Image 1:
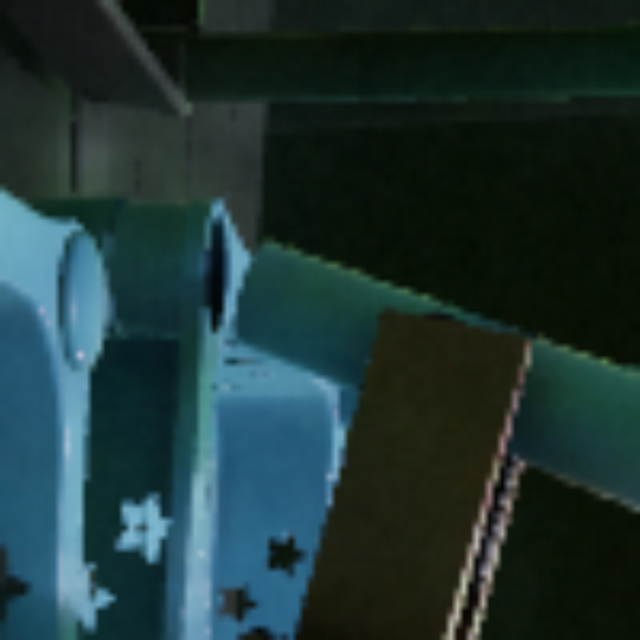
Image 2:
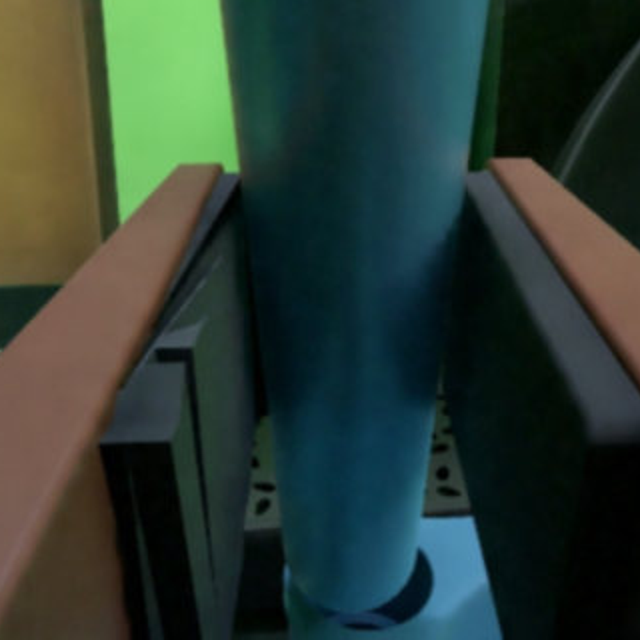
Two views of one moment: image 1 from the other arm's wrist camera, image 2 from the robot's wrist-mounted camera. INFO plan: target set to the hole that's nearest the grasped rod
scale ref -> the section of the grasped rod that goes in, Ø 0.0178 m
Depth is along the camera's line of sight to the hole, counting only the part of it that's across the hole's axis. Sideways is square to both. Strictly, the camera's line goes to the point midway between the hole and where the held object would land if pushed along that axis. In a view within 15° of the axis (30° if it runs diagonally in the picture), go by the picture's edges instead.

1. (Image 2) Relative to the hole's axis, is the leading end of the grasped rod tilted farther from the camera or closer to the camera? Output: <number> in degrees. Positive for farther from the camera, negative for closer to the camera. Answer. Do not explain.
+17
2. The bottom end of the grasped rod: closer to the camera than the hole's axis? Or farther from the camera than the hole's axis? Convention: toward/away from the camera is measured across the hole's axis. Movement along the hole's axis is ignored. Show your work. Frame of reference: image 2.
Image 2: leading end at (350, 550), hole at (364, 570)
Image 1: leading end at (249, 292), hole at (217, 272)
Let g be the gap along the axis, d the offset away from image 2's camera, and s the offset to the right in image 2
s ≈ -2.1 mm
In image 2 it looks 2.4 mm out along the axis: 0.73 g + 0.69 d + 0.01 s = 2.4
In image 1 it looks 2.8 mm across the axis (down is positive): -0.92 d + 0.4 s = 2.8
Solving: g = 7.1 mm, d = -4.0 mm
Answer: Closer
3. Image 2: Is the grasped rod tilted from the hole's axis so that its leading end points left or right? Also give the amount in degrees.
0 degrees
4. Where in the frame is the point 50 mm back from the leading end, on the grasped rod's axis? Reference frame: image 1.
(494, 386)
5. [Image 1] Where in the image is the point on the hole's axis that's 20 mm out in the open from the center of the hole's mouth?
(322, 278)
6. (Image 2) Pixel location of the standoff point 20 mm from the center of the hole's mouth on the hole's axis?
(369, 450)
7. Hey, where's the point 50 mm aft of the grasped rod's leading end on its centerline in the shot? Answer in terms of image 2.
(352, 238)
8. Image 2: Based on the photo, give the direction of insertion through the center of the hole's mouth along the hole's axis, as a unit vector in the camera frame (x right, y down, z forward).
[-0.02, 0.96, 0.28]
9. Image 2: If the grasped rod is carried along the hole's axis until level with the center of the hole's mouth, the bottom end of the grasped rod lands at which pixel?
(348, 592)
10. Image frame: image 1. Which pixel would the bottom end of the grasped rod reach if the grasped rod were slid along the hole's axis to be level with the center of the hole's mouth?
(213, 290)
